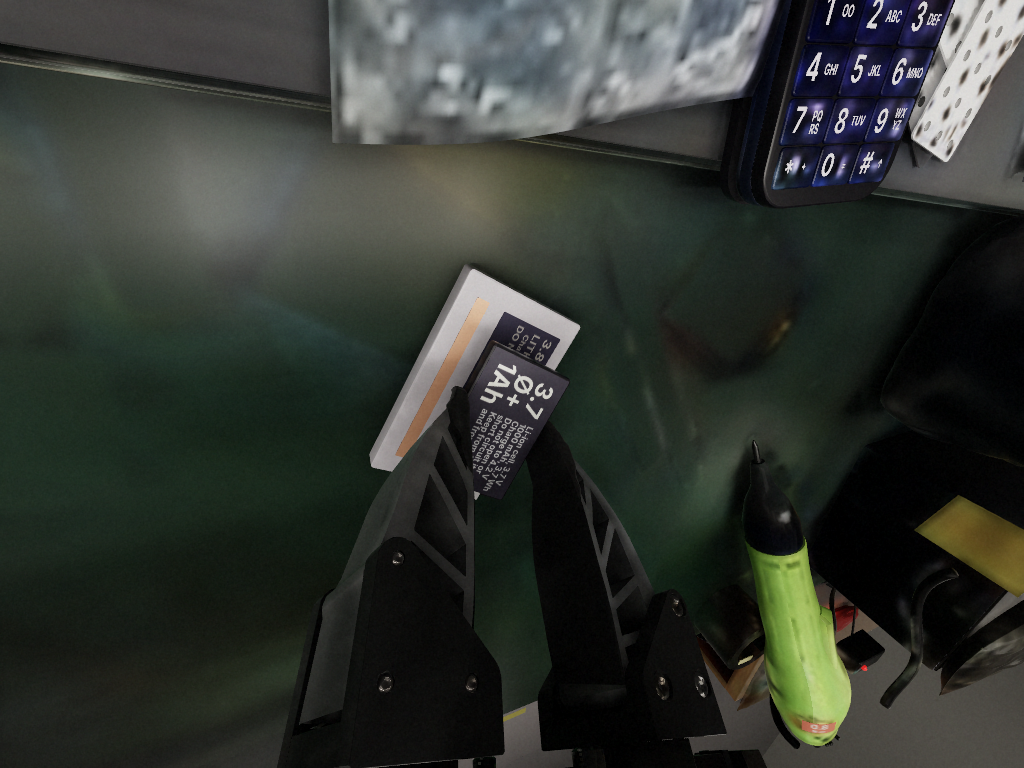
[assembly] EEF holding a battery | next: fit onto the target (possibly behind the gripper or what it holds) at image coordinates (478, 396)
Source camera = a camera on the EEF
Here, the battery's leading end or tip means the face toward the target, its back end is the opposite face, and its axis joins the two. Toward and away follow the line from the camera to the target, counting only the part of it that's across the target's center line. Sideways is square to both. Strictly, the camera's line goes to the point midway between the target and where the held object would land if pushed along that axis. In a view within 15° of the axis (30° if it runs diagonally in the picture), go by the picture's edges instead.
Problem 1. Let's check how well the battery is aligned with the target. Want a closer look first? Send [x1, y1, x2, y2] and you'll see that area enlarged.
[240, 170, 690, 620]
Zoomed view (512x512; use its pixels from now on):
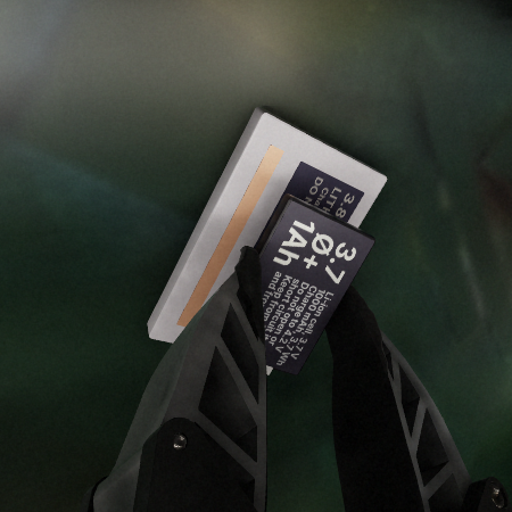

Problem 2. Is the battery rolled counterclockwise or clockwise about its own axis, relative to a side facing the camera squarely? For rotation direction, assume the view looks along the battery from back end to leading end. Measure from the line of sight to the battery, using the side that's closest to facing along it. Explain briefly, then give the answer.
Across its leading end, its midline runs from (250, 356) to (330, 213)
Square to the camera, that would run from (218, 335) to (358, 240)
So it's rolled about 31° counterclockwise
=> Counterclockwise

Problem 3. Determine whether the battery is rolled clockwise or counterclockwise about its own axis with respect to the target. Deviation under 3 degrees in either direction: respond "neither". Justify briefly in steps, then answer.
Across its leading end, its midline runs from (250, 356) to (330, 213)
Matched to the target, that would run from (252, 356) to (328, 213)
So it's rolled about 1° clockwise
=> neither

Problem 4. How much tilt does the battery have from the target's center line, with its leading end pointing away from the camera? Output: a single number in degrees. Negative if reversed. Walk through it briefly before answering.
If it were straight, the battery would be seen about 38° from end-on
It's seen about 31° from end-on
Its back end leans 38 - 31 = 7° toward the camera, so its leading end points away from the camera
=> 7

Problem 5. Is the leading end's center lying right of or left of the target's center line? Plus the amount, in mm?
0.1 mm left
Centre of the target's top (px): (271, 257)
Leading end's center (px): (289, 287)
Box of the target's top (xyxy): [146, 109, 390, 366]
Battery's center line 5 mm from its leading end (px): (294, 294)
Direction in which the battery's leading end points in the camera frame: [-0.33, -0.35, 0.88]
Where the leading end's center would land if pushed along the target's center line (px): (271, 257)
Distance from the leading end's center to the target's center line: 0.2 mm
